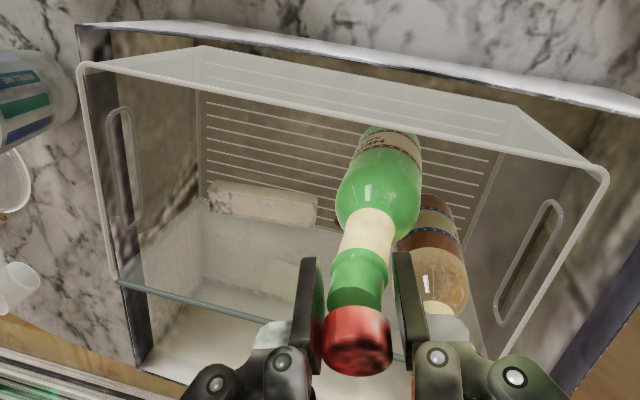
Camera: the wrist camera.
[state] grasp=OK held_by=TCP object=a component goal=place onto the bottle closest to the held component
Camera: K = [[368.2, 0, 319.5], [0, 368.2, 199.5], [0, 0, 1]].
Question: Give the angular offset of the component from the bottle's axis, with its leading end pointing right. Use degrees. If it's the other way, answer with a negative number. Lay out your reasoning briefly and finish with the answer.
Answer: Leading end at [356, 326]
10 mm back along its center line: [356, 351]
If it were straight, that would be at [353, 348]
The difference has a component of 3.5 px right
At about 2.95 px/mm, that's 3.5 / 2.95 = 1.2 mm
Its back end leans asin(1.2 / 10) = 7° that way, so its leading end points left
So: -7
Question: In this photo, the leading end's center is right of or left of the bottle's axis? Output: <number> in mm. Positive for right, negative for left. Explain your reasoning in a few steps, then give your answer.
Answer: Leading end at [356, 326], bottle at [353, 307]
Gap along the axis ≈ 8.6 mm
Pushed straight on, it lands at [358, 309]
Its miss has a component of 5.9 px right
Scale that way ≈ 2.61 px/mm
Offset = 5.9 / 2.61 = 2.3 mm
So: +2.3
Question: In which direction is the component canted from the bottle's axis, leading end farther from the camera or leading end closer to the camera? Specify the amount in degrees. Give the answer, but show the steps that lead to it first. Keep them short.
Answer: If it were straight, the component would be seen about 47° from end-on
It's seen about 56° from end-on
Its back end leans 56 - 47 = 9° farther from the camera, so its leading end points closer to the camera
So: Closer, 9 deg
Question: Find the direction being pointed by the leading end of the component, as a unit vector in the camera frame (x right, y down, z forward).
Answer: [0.09, -0.60, 0.80]
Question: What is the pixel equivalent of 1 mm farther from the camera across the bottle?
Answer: 1.9
